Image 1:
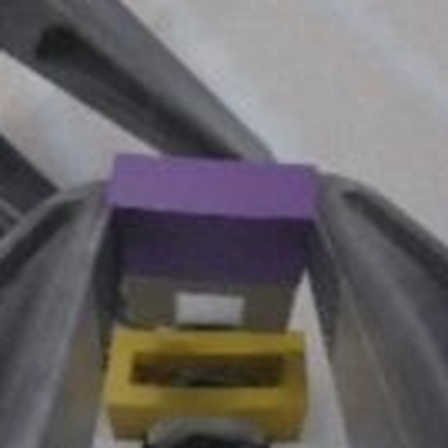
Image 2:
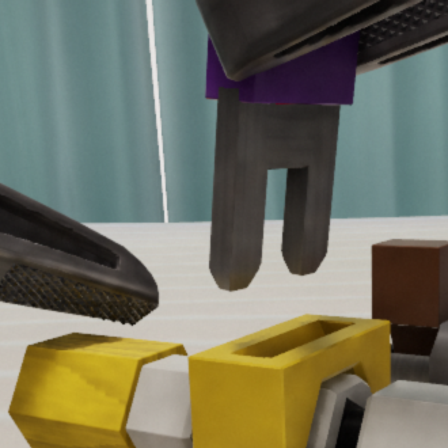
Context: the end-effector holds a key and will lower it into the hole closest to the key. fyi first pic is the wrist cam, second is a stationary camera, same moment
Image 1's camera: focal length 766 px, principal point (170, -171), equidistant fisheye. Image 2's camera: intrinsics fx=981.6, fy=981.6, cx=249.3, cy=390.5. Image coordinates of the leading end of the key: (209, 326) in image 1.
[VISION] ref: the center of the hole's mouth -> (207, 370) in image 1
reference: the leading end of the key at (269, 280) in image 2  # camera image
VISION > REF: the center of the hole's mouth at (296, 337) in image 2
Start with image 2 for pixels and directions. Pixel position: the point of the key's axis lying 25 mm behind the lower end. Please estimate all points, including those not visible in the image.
(282, 99)

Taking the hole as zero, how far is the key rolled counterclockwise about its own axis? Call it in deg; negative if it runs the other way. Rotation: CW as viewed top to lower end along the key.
-4

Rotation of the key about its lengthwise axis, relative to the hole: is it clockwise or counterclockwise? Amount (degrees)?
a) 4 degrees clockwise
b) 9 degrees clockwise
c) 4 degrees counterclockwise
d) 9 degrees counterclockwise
a

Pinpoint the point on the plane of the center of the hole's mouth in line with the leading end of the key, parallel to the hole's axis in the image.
(271, 334)

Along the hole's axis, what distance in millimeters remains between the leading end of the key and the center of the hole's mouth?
7.9 mm

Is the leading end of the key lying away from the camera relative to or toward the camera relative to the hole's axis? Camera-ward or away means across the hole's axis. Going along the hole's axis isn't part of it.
Away

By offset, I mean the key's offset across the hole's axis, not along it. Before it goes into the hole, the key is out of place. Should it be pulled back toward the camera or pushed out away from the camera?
Pulled back

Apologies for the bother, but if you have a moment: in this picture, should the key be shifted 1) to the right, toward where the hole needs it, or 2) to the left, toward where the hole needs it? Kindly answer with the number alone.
1

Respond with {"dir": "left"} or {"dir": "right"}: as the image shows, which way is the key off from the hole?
{"dir": "left"}

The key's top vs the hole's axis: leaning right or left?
Right

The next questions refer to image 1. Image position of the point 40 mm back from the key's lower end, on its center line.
(212, 197)

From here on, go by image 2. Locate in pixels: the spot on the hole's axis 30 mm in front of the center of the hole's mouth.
(290, 119)

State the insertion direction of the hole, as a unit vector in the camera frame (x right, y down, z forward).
[0.04, 0.96, 0.26]

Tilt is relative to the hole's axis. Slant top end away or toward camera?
away

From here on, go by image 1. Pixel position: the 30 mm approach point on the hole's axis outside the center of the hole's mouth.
(207, 275)

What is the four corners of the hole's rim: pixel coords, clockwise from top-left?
(132, 351), (284, 353), (285, 386), (129, 384)

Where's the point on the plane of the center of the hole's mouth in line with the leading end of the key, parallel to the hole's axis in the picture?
(209, 348)

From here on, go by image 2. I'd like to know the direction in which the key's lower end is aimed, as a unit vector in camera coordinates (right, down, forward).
[-0.06, 0.95, 0.31]

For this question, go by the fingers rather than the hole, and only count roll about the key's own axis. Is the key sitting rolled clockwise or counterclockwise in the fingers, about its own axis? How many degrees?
Clockwise, 6 degrees

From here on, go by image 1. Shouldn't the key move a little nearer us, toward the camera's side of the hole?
Yes

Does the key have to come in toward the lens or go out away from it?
in

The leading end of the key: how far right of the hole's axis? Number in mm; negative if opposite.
0.2
